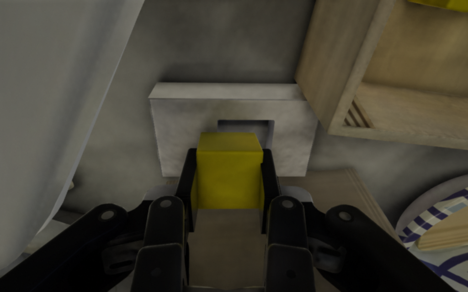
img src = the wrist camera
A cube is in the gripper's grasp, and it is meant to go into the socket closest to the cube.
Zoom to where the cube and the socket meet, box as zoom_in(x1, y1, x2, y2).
zoom_in(150, 50, 310, 210)
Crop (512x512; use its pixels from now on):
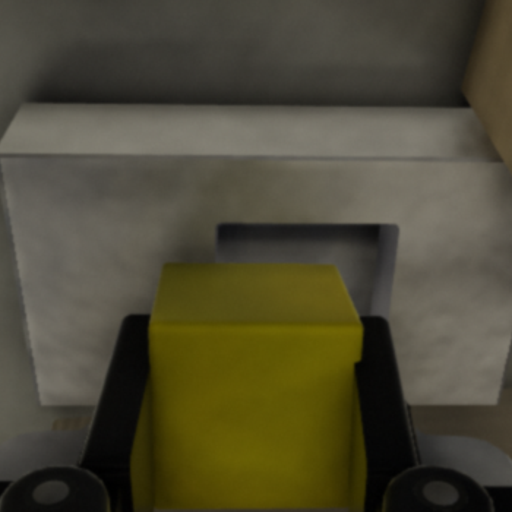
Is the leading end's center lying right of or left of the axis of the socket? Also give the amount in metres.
0.0104 m left
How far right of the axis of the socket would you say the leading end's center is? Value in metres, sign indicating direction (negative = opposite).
-0.0104
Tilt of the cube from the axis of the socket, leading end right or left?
Left
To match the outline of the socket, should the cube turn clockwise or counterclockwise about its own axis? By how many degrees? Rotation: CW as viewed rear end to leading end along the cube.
0.9° counterclockwise
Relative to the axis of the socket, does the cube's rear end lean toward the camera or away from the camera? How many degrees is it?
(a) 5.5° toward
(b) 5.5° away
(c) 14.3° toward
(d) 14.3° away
c
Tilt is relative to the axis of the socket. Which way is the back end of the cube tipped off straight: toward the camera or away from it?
The back end is tipped toward the camera.
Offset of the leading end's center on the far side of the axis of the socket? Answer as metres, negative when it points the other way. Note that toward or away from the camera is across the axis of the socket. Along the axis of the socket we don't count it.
+0.0043
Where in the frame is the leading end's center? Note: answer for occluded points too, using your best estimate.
(248, 343)
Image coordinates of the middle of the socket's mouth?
(303, 300)
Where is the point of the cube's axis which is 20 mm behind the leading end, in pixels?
(252, 391)
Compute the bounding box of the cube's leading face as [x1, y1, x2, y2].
[161, 260, 337, 419]
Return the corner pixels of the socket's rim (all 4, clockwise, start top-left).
(214, 222), (400, 224), (382, 369), (217, 369)
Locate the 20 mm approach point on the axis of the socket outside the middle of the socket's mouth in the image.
(311, 369)
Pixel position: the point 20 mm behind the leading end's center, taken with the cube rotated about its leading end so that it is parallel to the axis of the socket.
(249, 418)
